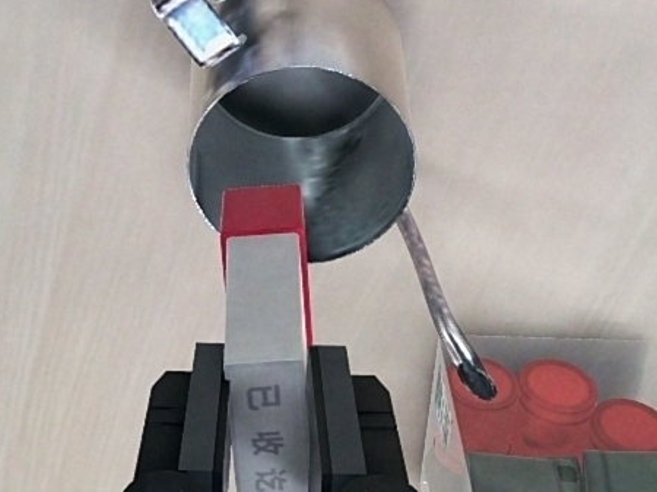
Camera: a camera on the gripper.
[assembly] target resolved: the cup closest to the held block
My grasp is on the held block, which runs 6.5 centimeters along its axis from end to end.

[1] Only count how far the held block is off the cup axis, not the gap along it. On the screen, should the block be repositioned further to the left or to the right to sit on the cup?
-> It should be repositioned further to the right.
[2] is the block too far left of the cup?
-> yes
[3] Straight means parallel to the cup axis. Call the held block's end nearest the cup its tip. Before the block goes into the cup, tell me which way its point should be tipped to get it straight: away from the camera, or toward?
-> Toward
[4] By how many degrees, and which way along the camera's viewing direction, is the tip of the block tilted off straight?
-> 7.3° away from the camera
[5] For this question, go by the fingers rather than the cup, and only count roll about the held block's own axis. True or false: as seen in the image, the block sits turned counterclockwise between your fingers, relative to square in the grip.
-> True
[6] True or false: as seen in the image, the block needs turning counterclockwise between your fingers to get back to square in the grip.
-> False
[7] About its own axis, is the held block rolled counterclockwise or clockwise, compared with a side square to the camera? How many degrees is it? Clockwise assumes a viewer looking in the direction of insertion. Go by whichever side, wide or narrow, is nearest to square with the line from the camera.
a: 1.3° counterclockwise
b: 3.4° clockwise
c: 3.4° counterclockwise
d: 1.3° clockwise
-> c
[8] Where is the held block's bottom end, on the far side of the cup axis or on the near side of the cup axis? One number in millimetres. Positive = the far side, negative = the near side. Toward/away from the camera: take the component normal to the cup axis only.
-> -4.0
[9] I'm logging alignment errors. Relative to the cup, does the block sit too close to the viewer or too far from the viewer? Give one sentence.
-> It sits too close to the viewer.
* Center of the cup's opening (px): [301, 169]
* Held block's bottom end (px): [268, 261]
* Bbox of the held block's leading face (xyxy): [222, 183, 311, 336]
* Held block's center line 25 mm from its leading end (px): [268, 319]
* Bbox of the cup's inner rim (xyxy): [189, 68, 414, 262]
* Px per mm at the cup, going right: 3.7
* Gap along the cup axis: 47.9 mm
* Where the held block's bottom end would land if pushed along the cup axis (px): [269, 157]
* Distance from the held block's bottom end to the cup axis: 9.7 mm
